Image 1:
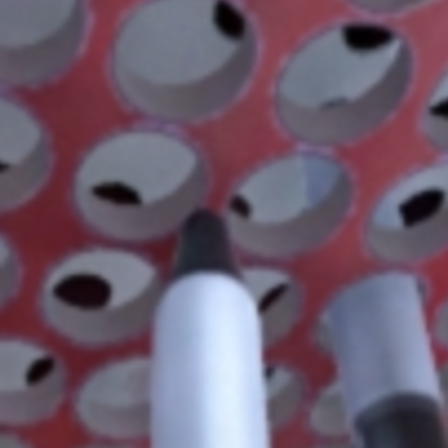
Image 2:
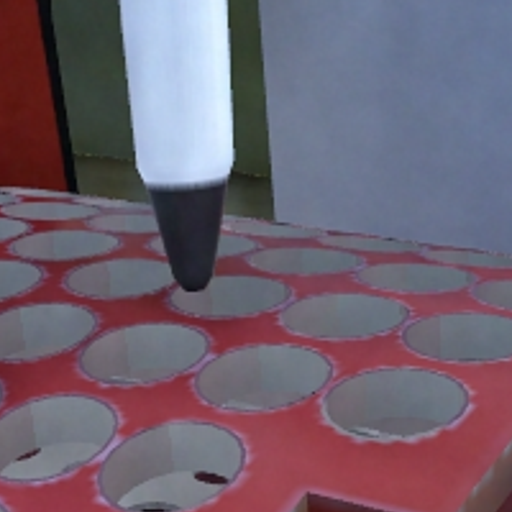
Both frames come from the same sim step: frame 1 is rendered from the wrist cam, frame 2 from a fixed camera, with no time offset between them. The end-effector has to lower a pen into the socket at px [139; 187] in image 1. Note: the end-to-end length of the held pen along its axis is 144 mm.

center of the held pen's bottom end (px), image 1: (203,217)
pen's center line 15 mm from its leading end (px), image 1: (206,331)
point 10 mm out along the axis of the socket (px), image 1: (150,259)
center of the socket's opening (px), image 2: (228,296)
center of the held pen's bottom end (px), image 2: (194,289)
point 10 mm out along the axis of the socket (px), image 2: (222,208)
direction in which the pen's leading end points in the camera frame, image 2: [0.08, 0.95, 0.30]
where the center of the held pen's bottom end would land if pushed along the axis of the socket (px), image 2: (196,314)
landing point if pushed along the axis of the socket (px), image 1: (200,197)
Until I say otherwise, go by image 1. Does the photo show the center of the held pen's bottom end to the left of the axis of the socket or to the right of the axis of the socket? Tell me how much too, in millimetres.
5.9 mm right
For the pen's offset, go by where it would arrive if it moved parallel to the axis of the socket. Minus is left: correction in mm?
-5.9 mm
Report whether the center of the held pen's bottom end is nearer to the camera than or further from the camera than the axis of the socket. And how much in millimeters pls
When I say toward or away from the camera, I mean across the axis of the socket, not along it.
2.7 mm further
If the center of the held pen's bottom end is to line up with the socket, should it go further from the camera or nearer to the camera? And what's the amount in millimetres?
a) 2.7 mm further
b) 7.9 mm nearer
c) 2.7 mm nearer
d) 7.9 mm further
c
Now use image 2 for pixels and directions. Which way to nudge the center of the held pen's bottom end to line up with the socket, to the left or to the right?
right
